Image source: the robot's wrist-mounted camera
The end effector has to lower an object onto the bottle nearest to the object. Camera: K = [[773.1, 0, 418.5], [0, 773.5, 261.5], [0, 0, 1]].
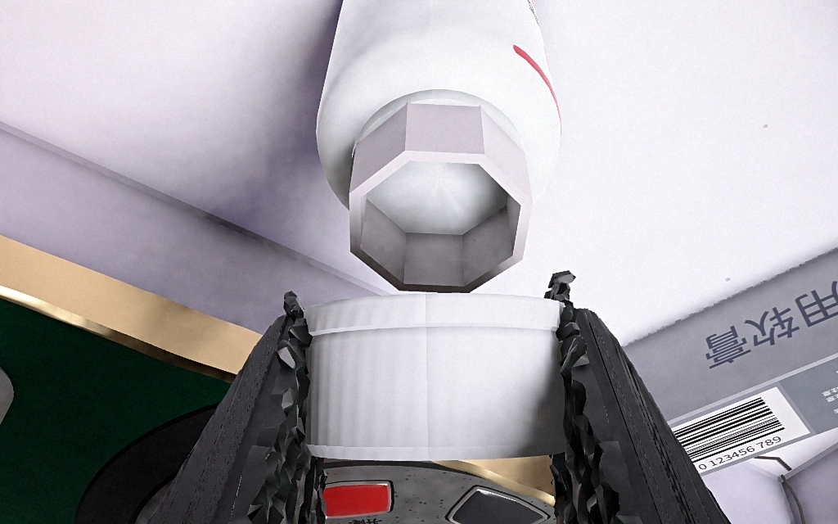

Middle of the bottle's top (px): [438, 227]
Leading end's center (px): [435, 311]
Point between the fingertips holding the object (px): [436, 327]
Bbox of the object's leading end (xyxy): [301, 292, 570, 324]
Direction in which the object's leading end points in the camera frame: [-0.01, -0.98, 0.18]
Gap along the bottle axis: 15.5 mm

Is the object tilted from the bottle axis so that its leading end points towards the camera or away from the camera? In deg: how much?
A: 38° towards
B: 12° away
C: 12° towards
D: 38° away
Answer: A

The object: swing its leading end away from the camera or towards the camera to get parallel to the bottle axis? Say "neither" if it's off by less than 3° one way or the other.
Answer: Away

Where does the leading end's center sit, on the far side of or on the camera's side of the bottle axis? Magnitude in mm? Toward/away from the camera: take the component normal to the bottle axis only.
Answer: 0.4 mm to the camera's side

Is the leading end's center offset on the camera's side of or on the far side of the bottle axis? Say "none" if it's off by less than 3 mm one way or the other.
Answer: none

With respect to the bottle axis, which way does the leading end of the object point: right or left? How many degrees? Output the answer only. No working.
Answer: 1° left

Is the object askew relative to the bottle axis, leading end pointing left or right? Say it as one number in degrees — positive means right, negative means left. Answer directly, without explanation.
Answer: -1
